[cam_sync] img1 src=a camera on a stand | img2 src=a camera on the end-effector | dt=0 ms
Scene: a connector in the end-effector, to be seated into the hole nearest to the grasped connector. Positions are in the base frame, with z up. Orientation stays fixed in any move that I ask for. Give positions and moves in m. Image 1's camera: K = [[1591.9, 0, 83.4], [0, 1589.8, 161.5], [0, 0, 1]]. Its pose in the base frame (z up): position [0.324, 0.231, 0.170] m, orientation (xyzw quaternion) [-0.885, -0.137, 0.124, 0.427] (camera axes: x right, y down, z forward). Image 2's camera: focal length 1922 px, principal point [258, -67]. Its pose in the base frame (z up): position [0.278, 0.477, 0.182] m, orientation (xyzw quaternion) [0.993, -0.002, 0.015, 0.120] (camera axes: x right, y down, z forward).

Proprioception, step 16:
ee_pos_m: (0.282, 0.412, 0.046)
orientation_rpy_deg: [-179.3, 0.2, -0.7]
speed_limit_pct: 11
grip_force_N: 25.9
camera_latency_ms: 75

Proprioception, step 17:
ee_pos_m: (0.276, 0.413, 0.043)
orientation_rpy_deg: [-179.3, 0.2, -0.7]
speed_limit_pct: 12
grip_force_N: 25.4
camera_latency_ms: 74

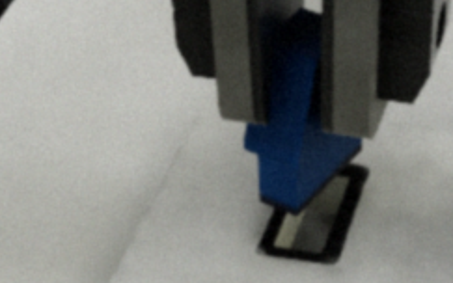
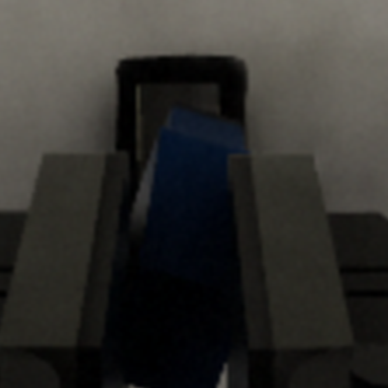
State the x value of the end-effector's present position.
0.276
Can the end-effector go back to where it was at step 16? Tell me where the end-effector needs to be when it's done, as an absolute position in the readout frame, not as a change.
(0.282, 0.412, 0.046)
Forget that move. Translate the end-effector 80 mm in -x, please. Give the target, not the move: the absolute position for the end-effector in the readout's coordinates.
(0.196, 0.413, 0.043)
